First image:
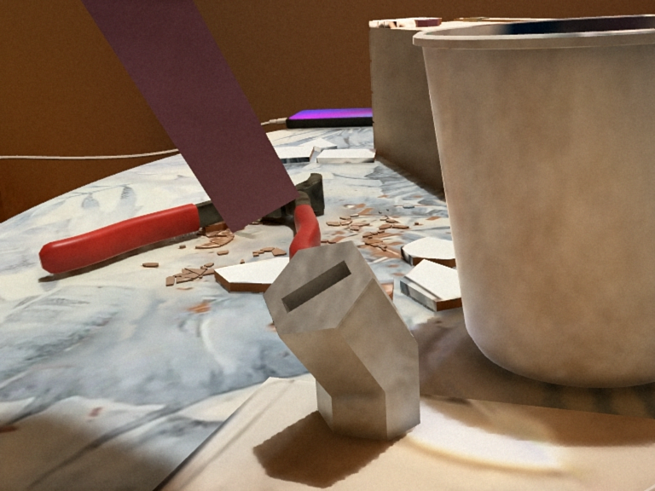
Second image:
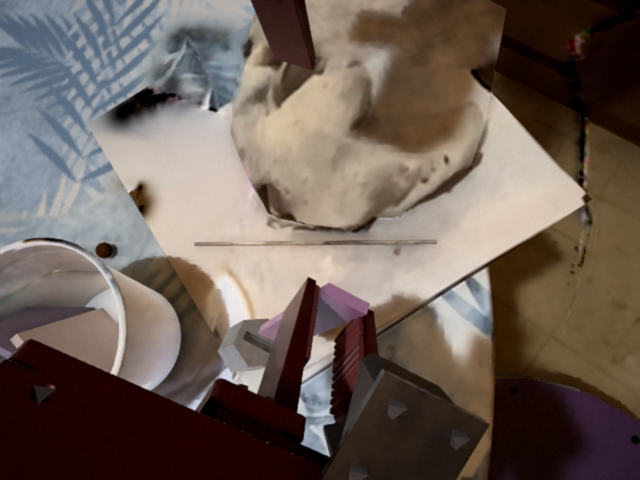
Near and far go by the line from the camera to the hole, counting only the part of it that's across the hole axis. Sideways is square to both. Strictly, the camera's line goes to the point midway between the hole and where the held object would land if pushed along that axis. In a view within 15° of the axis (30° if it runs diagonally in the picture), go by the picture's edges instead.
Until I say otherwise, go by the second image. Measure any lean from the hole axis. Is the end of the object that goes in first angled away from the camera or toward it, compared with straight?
away
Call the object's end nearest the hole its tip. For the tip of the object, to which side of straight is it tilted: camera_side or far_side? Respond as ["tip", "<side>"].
["tip", "far_side"]
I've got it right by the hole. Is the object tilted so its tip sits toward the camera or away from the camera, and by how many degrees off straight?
Tip away from the camera, 5°
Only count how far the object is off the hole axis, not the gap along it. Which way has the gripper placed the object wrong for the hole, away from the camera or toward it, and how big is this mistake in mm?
Toward the camera, 2 mm.
